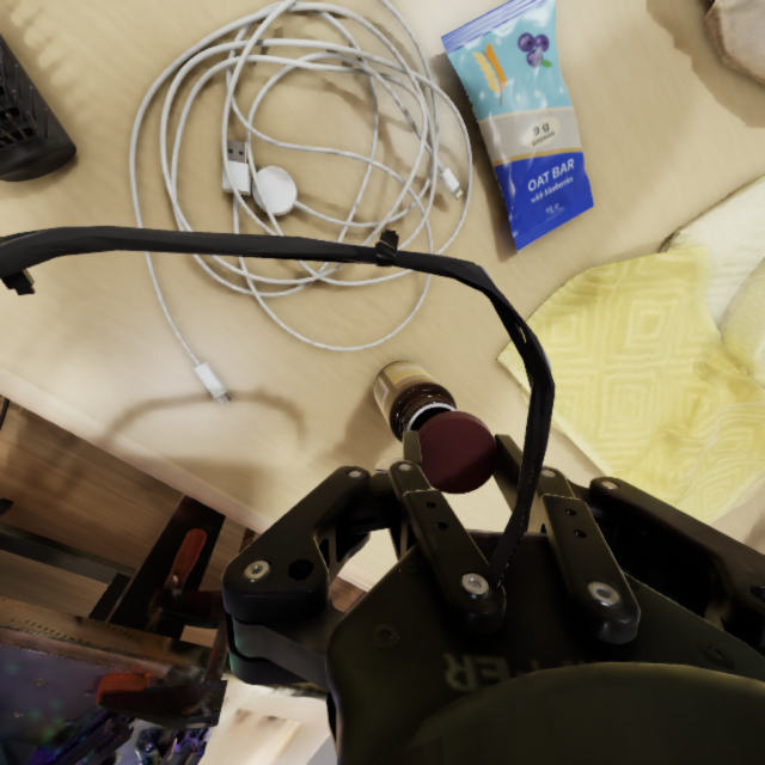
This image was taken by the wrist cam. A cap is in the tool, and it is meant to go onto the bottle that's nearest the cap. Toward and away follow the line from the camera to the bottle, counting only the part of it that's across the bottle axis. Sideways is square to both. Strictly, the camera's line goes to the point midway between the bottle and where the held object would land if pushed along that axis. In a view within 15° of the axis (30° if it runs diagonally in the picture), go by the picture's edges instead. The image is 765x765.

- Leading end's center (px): (453,448)
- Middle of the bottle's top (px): (435,431)
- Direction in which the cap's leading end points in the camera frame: [0.05, -0.23, 0.97]
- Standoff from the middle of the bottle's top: 26.6 mm
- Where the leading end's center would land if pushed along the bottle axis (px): (435,426)
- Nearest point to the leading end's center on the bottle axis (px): (453,453)
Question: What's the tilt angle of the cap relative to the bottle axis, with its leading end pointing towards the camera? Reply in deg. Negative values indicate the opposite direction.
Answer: -12.4
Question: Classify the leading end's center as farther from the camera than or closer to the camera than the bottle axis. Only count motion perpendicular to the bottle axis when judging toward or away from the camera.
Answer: Closer
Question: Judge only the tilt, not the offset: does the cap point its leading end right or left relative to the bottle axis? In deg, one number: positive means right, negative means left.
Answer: +8.4
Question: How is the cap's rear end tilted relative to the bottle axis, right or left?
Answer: Left
